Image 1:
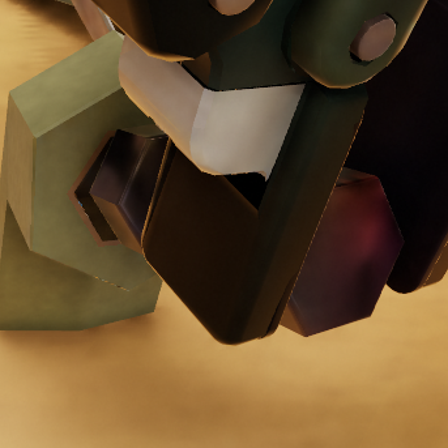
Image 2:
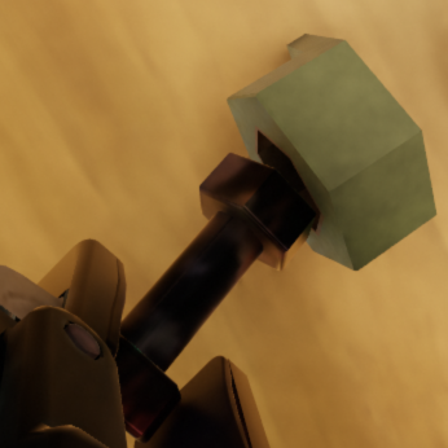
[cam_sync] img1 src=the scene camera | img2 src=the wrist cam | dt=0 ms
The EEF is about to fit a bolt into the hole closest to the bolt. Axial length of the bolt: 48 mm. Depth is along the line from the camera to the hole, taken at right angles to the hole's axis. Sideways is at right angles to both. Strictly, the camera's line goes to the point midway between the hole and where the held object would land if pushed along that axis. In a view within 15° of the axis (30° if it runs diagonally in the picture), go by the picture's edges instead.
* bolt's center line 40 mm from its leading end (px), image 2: (129, 362)
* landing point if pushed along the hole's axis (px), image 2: (291, 179)
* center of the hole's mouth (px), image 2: (287, 181)
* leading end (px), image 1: (144, 180)
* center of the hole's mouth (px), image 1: (138, 188)
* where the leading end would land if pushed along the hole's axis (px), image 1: (136, 169)

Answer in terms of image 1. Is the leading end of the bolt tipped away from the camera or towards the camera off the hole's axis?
away

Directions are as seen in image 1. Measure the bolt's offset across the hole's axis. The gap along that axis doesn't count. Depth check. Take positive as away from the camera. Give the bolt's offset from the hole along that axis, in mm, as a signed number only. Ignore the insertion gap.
-3

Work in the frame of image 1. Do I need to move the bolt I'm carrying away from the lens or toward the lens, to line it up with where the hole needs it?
I need to move it away from the lens.
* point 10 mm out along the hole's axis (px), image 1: (157, 215)

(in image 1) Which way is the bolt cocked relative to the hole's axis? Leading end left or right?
left

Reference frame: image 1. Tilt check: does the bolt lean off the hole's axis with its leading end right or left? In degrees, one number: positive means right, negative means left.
-18
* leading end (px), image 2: (273, 191)
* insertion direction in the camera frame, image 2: [0.82, -0.52, 0.25]
